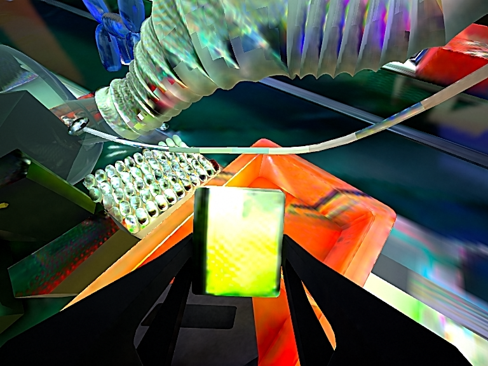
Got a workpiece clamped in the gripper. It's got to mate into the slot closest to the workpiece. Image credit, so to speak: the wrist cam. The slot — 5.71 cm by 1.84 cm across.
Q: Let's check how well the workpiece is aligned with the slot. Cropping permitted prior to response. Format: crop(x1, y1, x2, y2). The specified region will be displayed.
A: crop(70, 76, 360, 366)
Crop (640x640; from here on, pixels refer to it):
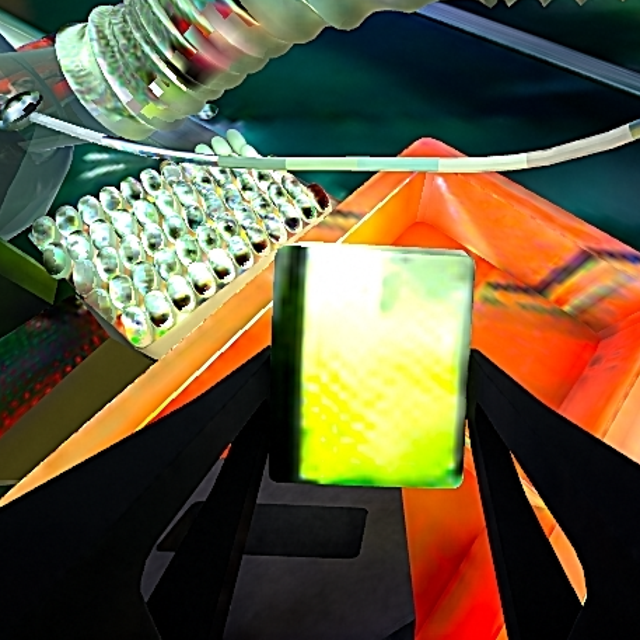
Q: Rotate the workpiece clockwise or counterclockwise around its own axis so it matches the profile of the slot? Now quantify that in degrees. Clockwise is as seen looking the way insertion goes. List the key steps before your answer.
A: Across its leading end, its midline runs from [276, 464] to [462, 470]
Matched to the slot, that would run from [276, 464] to [462, 470]
So it's rolled about 0°
Answer: 0°
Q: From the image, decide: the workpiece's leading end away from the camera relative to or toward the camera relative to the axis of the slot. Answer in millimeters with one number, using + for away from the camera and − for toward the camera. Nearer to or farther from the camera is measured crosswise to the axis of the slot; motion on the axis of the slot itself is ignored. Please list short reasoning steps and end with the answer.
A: Leading end at [370, 467], slot at [270, 527]
Gap along the axis ≈ 20.1 mm
Pushed straight in, it lands at [365, 534]
Its miss has a component of 9.9 px toward the camera
Scale that way ≈ 2.83 px/mm
Offset = 9.9 / 2.83 = 3.5 mm
Answer: -3.5
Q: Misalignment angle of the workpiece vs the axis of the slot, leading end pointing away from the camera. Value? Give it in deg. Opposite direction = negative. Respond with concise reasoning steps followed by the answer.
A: If it were straight, the workpiece would be seen about 56° from end-on
It's seen about 55° from end-on
Its tail end leans 56 - 55 = 1° toward the camera, so its leading end points away from the camera
Answer: 1
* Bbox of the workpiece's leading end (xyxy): [269, 446, 460, 491]
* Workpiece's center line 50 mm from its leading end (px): [379, 297]
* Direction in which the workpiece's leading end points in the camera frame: [-0.06, 1.00, 0.07]
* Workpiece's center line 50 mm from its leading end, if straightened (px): [381, 297]
